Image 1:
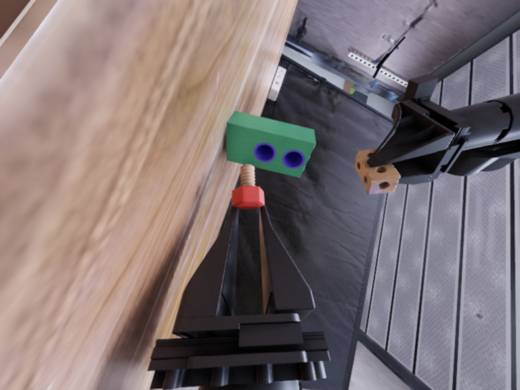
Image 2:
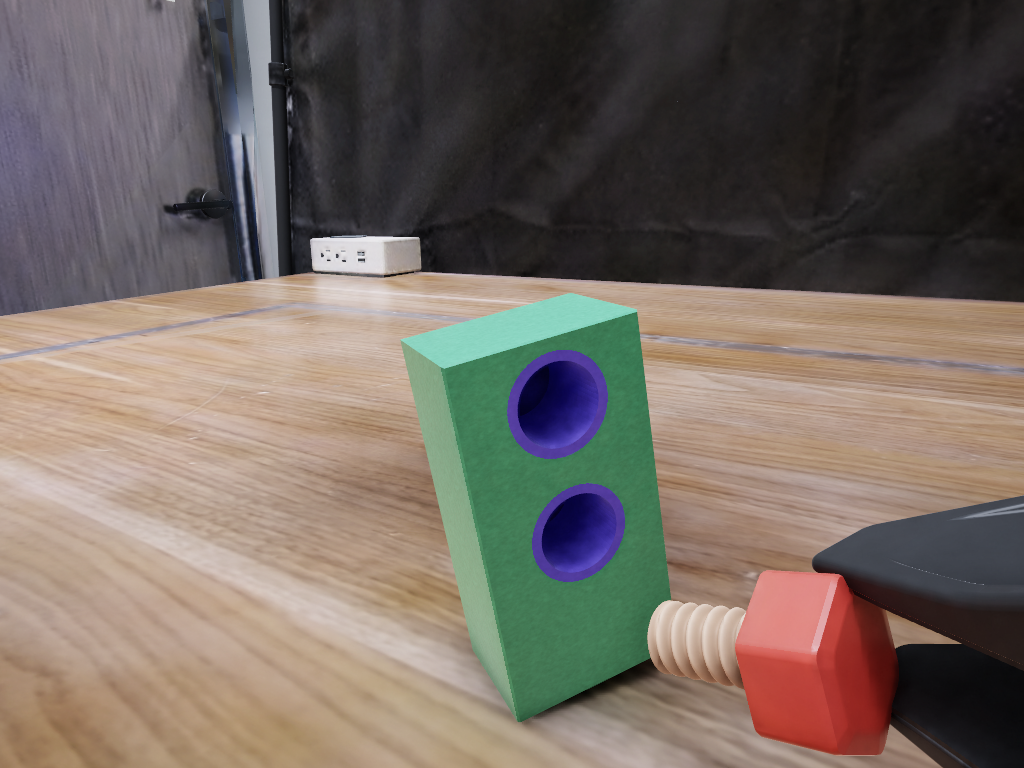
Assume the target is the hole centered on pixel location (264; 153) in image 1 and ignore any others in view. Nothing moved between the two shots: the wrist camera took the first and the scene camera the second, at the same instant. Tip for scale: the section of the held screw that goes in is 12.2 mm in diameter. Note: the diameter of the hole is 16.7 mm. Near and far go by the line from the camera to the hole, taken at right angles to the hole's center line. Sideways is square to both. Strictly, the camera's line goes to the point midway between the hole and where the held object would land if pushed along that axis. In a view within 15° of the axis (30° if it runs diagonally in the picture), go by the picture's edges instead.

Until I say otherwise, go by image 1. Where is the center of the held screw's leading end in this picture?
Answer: [247, 167]
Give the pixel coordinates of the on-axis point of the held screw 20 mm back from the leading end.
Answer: [248, 189]
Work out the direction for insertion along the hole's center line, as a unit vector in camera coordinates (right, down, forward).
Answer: [0.16, -0.72, 0.67]
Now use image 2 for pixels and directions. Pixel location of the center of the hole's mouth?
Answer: [579, 533]
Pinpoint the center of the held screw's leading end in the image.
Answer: [665, 636]
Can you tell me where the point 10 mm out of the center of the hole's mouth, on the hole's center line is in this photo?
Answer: [606, 556]
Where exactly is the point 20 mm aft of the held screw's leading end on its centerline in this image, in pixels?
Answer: [770, 651]
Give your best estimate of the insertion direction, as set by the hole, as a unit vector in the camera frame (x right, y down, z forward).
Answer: [-0.40, -0.23, 0.89]
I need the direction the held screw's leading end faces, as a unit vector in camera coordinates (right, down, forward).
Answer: [-0.65, 0.14, 0.74]
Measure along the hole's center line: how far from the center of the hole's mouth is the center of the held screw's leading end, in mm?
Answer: 22.2 mm
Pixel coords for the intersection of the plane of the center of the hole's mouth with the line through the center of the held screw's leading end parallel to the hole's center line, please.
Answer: [600, 576]
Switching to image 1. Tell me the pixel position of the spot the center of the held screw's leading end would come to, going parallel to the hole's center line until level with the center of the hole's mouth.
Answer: [252, 152]
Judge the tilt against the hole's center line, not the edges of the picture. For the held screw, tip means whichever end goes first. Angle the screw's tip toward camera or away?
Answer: away
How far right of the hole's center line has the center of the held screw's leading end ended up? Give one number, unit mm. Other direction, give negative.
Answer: -10.9
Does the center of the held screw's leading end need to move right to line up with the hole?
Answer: yes
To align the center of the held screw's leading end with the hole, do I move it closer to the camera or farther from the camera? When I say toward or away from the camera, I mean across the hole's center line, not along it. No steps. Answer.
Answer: closer
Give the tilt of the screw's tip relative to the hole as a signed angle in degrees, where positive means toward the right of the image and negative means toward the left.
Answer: -18°
